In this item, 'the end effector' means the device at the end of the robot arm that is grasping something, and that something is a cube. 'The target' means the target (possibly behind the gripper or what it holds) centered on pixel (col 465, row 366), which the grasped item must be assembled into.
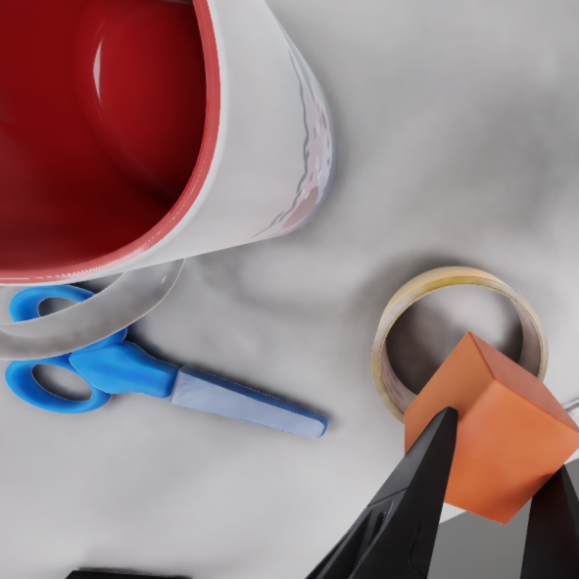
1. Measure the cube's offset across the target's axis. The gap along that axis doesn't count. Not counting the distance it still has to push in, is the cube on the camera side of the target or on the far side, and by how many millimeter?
On the far side, 16 mm.
